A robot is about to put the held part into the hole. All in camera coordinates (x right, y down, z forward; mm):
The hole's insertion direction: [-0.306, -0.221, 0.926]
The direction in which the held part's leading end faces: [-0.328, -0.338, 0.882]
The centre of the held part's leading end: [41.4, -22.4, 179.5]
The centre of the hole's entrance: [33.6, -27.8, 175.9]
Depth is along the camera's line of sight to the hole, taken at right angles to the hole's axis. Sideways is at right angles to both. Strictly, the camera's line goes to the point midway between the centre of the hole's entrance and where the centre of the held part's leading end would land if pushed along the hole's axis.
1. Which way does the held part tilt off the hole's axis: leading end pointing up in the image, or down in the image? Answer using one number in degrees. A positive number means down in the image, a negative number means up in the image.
-7
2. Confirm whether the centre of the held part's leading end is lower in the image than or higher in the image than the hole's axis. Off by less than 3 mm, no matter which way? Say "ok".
Lower
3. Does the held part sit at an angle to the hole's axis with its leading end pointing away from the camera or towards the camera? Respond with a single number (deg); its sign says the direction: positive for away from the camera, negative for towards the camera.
-3
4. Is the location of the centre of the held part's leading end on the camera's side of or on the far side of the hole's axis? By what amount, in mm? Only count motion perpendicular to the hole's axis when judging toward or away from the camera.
Far side, 9 mm
